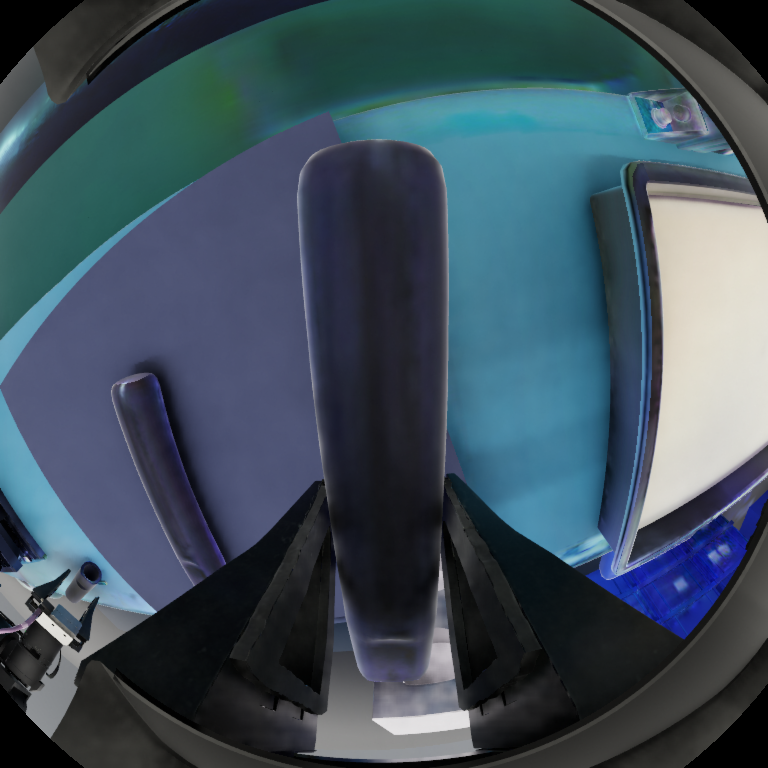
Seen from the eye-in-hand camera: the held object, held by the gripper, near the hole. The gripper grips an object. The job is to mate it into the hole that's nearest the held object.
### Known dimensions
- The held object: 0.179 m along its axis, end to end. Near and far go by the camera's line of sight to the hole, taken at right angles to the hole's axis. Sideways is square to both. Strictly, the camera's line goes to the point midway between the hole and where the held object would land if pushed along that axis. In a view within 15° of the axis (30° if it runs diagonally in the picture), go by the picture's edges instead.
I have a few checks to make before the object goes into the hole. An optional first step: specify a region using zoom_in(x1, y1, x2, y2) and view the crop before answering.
zoom_in(110, 398, 480, 768)
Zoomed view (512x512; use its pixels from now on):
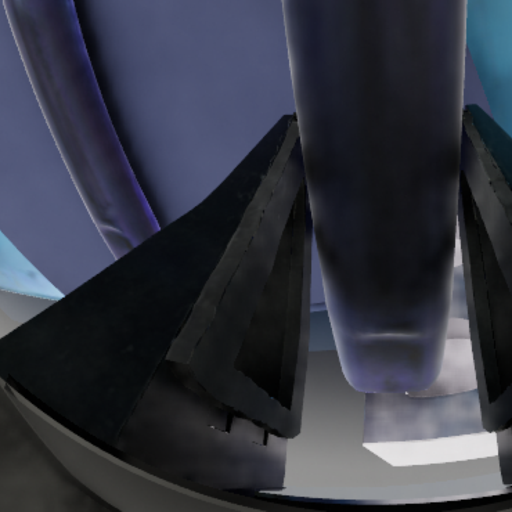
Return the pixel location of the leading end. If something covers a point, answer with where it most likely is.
(392, 358)
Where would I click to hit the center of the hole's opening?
(442, 358)
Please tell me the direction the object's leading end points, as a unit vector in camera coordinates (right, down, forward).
[0.04, 0.95, 0.30]
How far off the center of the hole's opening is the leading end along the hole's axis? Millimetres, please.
7.9 mm
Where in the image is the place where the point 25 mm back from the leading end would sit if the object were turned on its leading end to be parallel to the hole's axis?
(371, 326)
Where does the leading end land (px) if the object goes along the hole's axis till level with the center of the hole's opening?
(397, 366)
